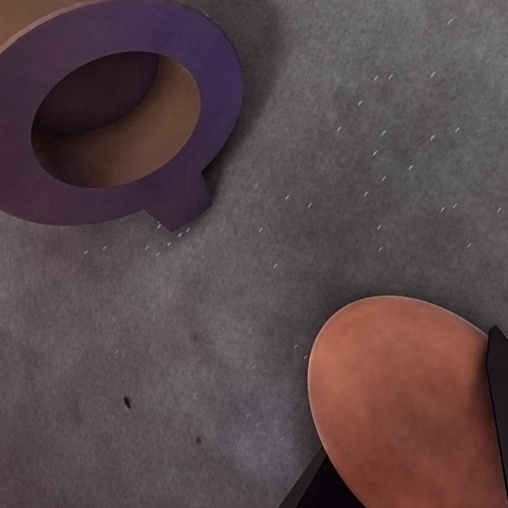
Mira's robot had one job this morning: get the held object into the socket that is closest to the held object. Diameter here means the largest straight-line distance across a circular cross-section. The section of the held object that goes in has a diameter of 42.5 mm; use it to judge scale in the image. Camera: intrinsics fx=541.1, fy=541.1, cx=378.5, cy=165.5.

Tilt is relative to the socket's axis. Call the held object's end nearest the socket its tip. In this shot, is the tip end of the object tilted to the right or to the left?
It's tilted to the left.
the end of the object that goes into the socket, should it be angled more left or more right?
right
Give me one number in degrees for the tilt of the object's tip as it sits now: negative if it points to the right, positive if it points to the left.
+8°
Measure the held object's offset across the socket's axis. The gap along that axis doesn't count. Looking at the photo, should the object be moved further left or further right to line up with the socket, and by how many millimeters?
Further left, 8.9 mm
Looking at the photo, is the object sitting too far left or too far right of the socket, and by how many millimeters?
Too far right, 8.9 mm
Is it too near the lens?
No
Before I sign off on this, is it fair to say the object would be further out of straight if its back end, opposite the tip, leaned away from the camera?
Yes
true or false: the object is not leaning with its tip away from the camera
true
